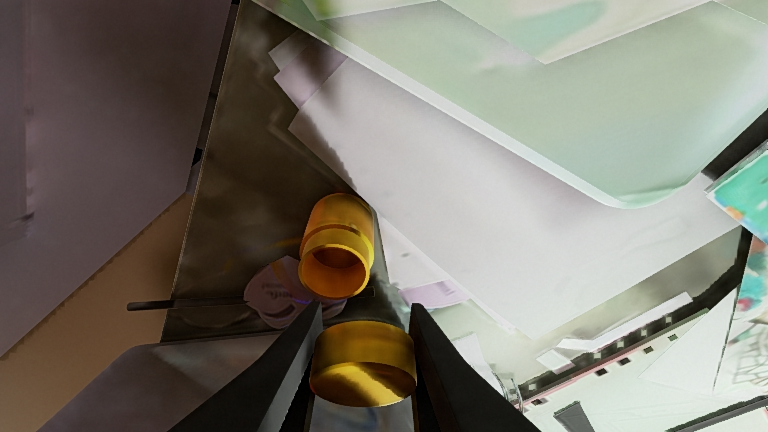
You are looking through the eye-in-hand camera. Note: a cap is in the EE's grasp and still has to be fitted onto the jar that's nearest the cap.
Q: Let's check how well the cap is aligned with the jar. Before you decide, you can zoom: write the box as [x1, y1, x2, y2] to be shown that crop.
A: [230, 232, 430, 432]
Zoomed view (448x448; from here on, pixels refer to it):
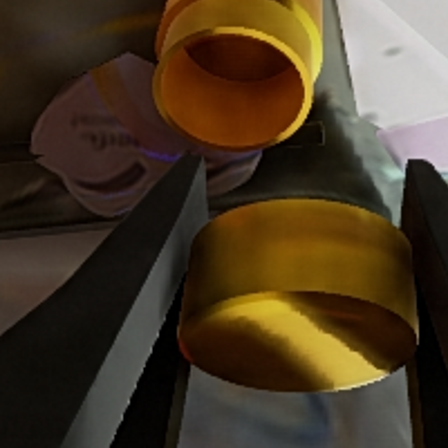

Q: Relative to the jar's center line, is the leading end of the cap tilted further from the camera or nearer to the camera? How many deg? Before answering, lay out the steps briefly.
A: Leading end at (301, 259)
10 mm back along its center line: (298, 339)
If it were straight, that would be at (299, 330)
The difference has a component of 11.1 px further from the camera
At about 5.4 px/mm, that's 11.1 / 5.4 = 2.1 mm
Its tail end leans asin(2.1 / 10) = 12° that way, so its leading end points nearer to the camera
=> 12° nearer

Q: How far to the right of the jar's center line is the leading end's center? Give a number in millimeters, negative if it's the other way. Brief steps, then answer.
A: Leading end at (301, 259), jar at (232, 92)
Gap along the axis ≈ 26.3 mm
Pushed straight on, it lands at (305, 121)
Its miss has a component of 75.5 px to the right
Scale that way ≈ 6.43 px/mm
Offset = 75.5 / 6.43 = 11.7 mm
=> 11.7

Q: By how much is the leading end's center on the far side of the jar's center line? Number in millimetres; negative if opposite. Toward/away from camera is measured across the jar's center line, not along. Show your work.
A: Leading end at (301, 259), jar at (232, 92)
Gap along the axis ≈ 26.3 mm
Pushed straight on, it lands at (305, 121)
Its miss has a component of 23.5 px further from the camera
Scale that way ≈ 4.98 px/mm
Offset = 23.5 / 4.98 = 4.7 mm
=> 4.7
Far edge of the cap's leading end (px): (292, 309)
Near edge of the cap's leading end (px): (312, 199)
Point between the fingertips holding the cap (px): (305, 190)
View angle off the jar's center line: 40°
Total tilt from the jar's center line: 12°
